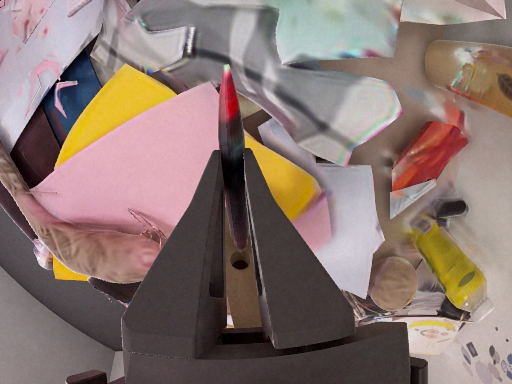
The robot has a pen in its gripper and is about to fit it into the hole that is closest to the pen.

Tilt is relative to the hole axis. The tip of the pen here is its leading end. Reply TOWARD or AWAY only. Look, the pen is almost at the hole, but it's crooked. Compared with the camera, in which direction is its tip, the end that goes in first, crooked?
TOWARD
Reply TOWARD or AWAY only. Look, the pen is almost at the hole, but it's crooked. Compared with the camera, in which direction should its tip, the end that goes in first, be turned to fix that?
AWAY
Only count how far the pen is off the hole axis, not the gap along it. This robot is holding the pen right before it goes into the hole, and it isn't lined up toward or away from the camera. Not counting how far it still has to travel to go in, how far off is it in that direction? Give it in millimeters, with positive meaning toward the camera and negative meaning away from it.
-8.0 mm
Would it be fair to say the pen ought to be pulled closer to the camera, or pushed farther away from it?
pulled
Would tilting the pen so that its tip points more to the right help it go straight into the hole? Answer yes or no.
no
